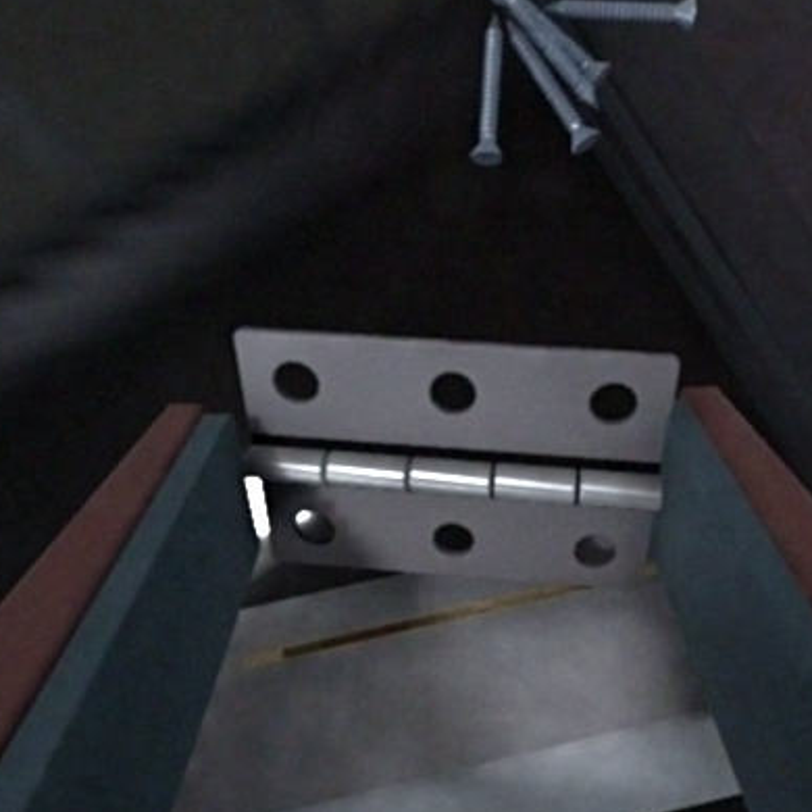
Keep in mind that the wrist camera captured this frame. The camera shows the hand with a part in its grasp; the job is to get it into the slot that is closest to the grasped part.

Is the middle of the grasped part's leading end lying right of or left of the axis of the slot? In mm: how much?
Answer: right, 0.2 mm
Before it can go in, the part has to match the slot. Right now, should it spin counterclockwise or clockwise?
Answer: counterclockwise
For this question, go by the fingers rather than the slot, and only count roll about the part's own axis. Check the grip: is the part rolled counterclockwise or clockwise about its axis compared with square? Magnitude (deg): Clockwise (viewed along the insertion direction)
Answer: clockwise, 9 degrees
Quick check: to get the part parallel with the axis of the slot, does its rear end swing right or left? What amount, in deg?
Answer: left, 11 degrees
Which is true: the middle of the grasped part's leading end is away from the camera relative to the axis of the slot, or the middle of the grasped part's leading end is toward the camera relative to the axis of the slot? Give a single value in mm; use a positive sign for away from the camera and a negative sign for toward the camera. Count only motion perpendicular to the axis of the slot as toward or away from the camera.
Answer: 0.7
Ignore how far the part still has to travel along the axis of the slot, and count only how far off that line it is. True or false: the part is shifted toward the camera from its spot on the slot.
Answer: False
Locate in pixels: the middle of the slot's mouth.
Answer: (462, 612)
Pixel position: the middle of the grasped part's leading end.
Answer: (454, 573)
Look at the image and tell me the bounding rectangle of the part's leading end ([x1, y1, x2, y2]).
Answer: [271, 555, 641, 591]
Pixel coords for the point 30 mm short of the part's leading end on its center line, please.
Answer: (453, 367)
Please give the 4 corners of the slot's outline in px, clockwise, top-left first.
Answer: (282, 648), (637, 566), (641, 576), (281, 659)
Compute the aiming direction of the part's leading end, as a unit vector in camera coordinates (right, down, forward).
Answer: [-0.03, 0.86, 0.52]
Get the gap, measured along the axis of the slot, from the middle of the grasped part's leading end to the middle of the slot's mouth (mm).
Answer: 6.5 mm
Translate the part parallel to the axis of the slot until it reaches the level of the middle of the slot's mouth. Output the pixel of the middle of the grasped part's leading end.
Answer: (463, 608)
